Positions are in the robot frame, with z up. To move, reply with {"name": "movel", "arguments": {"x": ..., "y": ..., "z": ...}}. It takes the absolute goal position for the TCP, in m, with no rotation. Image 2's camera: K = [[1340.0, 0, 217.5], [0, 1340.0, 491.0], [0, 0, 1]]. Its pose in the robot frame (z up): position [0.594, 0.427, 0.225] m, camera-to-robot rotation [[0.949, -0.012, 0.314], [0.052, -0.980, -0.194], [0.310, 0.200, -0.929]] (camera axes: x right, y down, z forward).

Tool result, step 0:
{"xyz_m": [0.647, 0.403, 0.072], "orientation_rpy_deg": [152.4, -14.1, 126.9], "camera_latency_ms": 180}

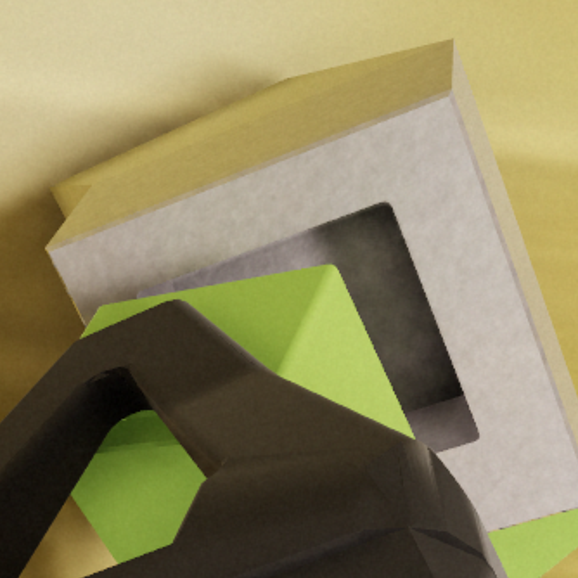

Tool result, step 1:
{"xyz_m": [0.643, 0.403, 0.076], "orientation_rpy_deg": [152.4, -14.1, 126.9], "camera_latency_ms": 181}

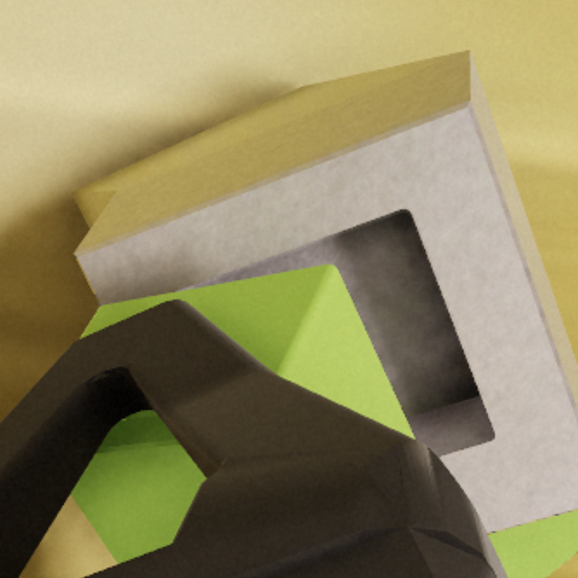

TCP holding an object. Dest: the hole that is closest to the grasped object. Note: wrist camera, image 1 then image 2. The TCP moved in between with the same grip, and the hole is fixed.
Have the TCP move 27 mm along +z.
{"name": "movel", "arguments": {"x": 0.643, "y": 0.403, "z": 0.103}}
